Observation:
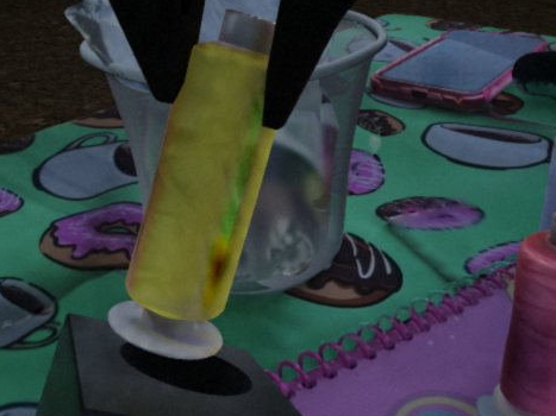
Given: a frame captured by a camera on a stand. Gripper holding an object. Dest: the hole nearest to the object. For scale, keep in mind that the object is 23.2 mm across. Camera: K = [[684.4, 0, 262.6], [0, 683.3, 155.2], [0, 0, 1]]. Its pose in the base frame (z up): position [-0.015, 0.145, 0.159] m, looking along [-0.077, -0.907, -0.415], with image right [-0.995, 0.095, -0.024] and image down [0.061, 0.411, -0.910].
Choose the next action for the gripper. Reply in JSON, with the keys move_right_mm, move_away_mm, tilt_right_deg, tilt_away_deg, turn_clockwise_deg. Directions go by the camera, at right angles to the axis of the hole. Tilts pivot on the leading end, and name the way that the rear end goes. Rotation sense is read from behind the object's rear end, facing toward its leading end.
{"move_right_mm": 6.1, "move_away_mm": 1.7, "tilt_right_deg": 1, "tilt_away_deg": 8, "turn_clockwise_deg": 0}
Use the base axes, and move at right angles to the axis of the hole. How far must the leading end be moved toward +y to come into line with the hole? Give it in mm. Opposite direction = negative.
0
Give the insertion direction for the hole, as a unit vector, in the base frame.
[0.35, 0.38, -0.86]
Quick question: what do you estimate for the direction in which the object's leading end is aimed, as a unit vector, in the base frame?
[0.32, 0.25, -0.91]
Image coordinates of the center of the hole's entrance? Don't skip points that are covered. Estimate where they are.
(186,365)
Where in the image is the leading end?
(165,331)
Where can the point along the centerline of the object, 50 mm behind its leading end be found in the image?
(234,85)
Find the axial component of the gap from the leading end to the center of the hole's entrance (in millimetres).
6 mm
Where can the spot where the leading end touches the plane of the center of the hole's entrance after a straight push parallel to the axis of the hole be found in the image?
(156,359)
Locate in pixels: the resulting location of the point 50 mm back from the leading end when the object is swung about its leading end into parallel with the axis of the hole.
(239,88)
